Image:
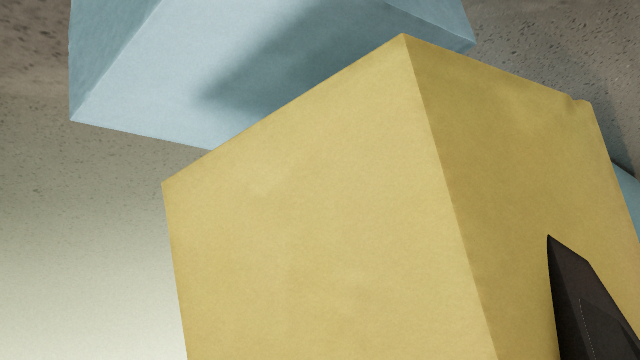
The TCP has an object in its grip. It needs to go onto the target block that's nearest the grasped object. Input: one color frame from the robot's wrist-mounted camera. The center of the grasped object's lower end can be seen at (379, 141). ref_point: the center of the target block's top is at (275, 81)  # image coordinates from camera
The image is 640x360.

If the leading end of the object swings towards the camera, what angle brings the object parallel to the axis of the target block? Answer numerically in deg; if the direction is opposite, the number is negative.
-8
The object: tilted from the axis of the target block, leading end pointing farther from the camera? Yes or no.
no
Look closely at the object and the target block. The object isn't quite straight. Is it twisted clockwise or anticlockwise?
clockwise
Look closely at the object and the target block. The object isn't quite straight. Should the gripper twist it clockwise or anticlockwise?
anticlockwise
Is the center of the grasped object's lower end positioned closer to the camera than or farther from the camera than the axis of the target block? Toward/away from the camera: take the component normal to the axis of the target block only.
closer
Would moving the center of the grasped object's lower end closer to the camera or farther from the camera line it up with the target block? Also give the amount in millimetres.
farther, 1.8 mm
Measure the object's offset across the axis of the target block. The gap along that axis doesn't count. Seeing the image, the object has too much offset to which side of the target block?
The right
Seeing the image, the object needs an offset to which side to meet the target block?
The left
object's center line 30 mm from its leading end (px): (416, 295)
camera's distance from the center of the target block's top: 13.7 cm
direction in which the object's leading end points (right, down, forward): [-0.19, -0.94, 0.29]
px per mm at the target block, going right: 4.8
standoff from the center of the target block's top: 20.1 mm
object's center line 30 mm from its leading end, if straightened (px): (419, 290)
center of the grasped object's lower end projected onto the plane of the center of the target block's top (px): (356, 57)
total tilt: 9°
